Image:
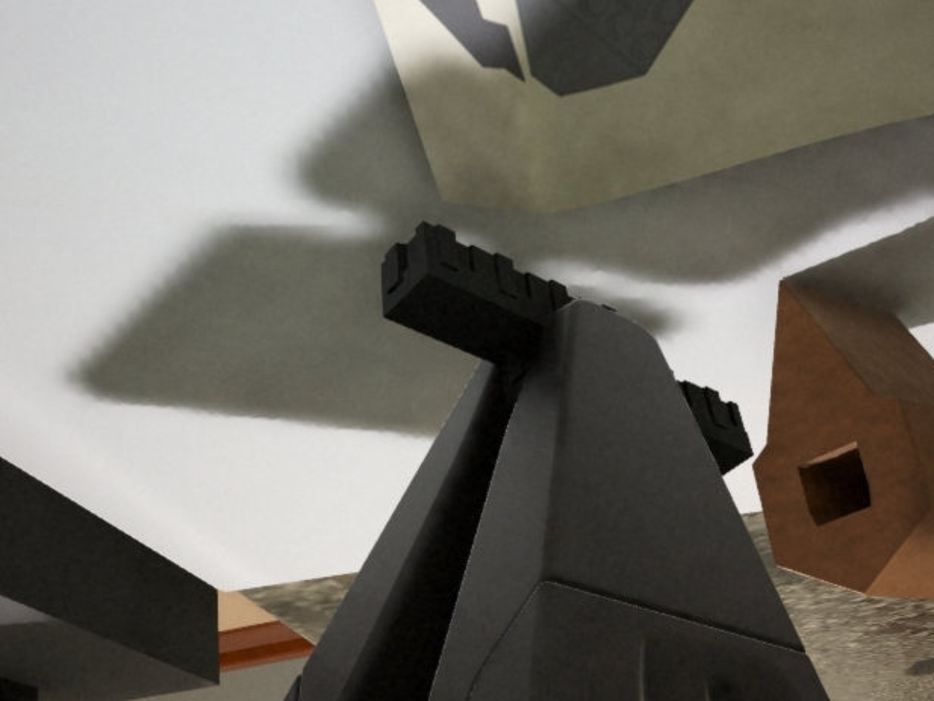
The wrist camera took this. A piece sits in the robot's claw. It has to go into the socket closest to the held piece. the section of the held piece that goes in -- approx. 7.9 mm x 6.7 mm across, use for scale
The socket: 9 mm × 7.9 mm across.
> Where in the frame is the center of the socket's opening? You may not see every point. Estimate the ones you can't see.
[834, 485]

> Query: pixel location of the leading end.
[725, 446]

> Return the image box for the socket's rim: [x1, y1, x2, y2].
[797, 441, 874, 528]

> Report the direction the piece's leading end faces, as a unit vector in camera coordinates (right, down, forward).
[0.77, 0.36, 0.53]

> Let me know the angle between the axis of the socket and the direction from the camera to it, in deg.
36°

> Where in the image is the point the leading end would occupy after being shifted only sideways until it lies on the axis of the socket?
[717, 468]

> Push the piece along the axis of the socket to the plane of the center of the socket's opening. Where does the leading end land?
[841, 465]

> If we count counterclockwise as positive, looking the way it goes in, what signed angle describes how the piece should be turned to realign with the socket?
-11°

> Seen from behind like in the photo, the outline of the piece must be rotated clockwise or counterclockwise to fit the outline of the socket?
clockwise

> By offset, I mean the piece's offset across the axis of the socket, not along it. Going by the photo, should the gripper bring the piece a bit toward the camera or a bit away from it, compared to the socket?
A bit away from the camera, 1 mm.

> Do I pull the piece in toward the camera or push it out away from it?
Push it out away from the camera, 1 mm.

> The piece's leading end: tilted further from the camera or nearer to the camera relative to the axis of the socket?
nearer

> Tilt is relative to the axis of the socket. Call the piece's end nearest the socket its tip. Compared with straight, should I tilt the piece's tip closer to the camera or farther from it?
Farther from the camera.

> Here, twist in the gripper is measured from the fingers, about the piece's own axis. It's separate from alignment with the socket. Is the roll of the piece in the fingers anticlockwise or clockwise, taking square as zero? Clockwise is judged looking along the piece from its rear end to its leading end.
anticlockwise
